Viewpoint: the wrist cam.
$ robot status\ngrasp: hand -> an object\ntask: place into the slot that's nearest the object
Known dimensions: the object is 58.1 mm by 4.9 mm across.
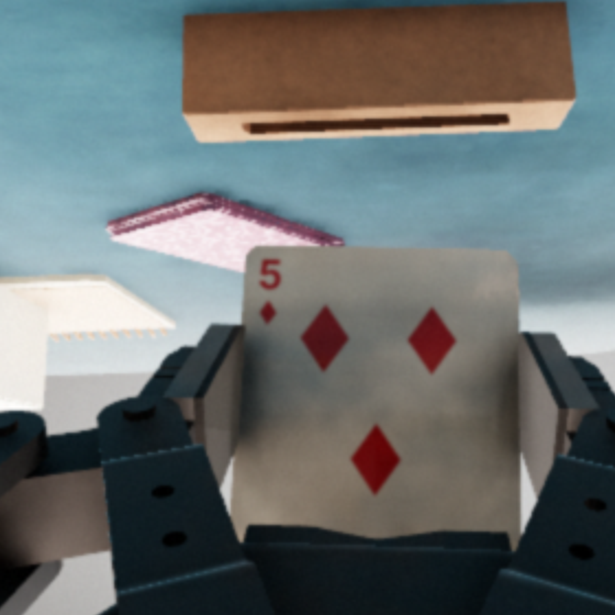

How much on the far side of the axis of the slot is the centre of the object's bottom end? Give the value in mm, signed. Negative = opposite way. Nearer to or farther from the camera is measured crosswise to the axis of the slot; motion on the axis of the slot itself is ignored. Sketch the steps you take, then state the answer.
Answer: Leading end at (383, 248), slot at (377, 124)
Gap along the axis ≈ 27.7 mm
Pushed straight in, it lands at (377, 128)
Its miss has a component of 4.0 px farther from the camera
Scale that way ≈ 1.92 px/mm
Offset = 4.0 / 1.92 = 2.1 mm
Answer: 2.1

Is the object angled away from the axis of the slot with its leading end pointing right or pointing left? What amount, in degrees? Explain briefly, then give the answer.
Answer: Leading end at (383, 248)
50 mm back along its center line: (377, 490)
If it were straight, that would be at (394, 490)
The difference has a component of 16.9 px left
At about 5.01 px/mm, that's 16.9 / 5.01 = 3.4 mm
Its rear end leans asin(3.4 / 50) = 4° that way, so its leading end points right
Answer: 4° right

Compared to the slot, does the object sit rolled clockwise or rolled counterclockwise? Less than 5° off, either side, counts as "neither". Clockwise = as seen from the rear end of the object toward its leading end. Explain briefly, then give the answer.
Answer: Across its leading end, its midline runs from (252, 245) to (514, 251)
Matched to the slot, that would run from (252, 245) to (514, 252)
So it's rolled about 1° counterclockwise
Answer: neither
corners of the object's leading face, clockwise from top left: (250, 243), (516, 248), (512, 254), (254, 248)
